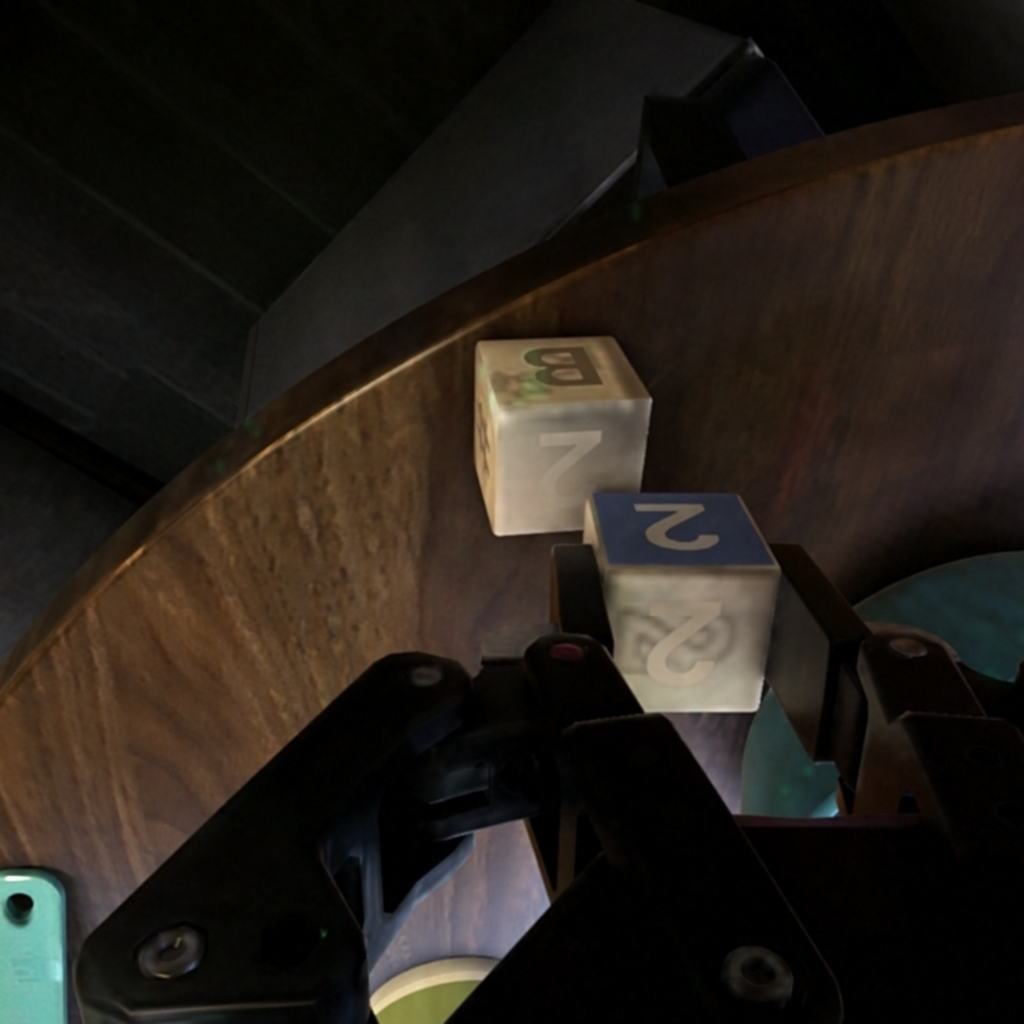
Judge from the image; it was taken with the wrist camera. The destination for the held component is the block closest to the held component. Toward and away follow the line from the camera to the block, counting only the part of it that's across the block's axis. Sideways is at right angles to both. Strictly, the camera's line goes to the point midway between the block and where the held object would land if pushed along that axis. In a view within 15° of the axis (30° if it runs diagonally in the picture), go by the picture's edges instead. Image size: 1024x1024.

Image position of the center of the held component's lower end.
(656, 559)
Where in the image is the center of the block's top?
(571, 470)
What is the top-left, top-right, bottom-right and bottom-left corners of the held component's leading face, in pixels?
(585, 490), (740, 490), (722, 622), (577, 622)
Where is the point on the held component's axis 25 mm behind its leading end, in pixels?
(679, 629)
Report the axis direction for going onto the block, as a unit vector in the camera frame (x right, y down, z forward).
[-0.17, -0.56, 0.81]
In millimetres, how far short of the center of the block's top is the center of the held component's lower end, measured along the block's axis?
8.7 mm
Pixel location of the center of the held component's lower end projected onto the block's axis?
(581, 495)
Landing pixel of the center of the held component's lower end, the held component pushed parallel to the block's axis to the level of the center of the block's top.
(643, 533)
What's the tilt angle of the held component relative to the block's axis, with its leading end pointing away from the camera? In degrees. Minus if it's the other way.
10
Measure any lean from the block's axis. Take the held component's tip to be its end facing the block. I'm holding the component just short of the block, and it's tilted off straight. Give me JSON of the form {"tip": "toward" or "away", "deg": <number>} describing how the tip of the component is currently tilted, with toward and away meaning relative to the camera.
{"tip": "away", "deg": 10}
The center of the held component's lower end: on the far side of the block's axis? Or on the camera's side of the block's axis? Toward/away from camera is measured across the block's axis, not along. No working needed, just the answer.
far side
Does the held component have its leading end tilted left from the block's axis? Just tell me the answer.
no
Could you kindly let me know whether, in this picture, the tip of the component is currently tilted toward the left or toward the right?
The tip is tilted toward the right.
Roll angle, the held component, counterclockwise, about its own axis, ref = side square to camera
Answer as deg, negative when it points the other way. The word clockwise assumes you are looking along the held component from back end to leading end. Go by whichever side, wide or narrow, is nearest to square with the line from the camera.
-21
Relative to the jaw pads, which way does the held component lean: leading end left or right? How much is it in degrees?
0 degrees
